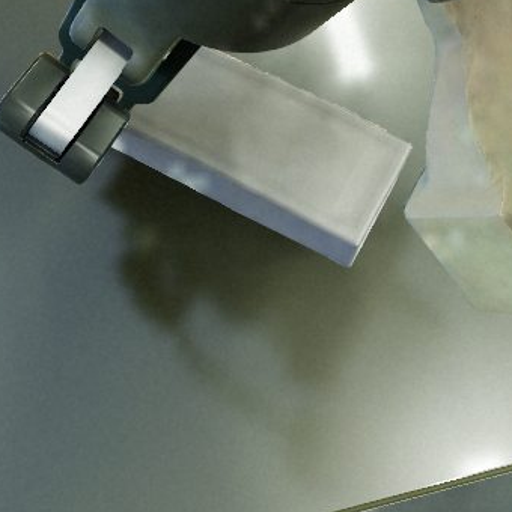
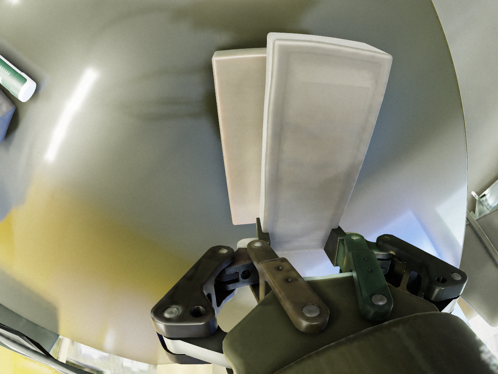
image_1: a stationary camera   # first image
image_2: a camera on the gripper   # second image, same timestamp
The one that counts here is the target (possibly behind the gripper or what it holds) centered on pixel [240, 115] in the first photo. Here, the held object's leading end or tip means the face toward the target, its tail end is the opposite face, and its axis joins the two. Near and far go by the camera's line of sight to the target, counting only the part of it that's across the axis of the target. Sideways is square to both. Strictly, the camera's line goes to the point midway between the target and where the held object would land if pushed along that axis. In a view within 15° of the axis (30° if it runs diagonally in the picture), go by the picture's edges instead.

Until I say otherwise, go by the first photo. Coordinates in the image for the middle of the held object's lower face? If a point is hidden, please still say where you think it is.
(234, 150)

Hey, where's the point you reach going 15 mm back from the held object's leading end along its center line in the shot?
(233, 132)

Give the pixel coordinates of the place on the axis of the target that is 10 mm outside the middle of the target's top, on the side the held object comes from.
(241, 104)

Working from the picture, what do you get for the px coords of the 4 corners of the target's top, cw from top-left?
(146, 14), (389, 128), (343, 224), (87, 101)

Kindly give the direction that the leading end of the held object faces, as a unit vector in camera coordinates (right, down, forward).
[-0.05, 0.37, 0.93]

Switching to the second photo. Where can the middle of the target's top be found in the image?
(264, 155)

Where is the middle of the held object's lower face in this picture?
(303, 152)

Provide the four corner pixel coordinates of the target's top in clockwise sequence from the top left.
(210, 56), (311, 52), (297, 219), (232, 226)

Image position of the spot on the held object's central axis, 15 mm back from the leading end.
(309, 168)

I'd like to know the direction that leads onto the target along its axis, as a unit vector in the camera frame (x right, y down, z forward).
[-0.08, -0.64, 0.77]

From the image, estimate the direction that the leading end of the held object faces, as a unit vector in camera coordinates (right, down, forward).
[-0.04, -0.68, 0.73]

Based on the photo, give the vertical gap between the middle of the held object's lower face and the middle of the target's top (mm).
11.4

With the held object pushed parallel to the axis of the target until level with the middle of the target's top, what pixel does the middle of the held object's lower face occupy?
(298, 142)

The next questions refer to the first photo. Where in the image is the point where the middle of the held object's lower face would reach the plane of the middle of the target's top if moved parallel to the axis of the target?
(234, 161)

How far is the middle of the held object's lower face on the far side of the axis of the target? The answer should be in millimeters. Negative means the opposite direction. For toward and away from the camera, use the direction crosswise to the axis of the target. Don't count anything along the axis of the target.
-22.4

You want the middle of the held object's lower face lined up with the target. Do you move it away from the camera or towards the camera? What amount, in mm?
22.4 mm away

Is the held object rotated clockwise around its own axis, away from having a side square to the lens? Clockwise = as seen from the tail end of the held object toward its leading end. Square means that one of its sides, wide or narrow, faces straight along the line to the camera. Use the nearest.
yes

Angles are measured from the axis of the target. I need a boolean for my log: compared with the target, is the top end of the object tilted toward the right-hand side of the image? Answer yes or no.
no

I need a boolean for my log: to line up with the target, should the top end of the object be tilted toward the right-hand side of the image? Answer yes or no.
yes

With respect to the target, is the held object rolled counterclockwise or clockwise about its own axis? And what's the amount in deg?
3 degrees clockwise

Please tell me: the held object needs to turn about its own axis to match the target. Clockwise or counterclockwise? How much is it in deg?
3 degrees counterclockwise

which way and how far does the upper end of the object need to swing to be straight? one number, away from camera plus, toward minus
-4°

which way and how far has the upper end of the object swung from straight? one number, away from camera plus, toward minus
+4°

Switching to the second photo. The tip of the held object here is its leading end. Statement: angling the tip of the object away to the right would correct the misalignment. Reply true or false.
false

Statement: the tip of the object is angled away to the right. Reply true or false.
true
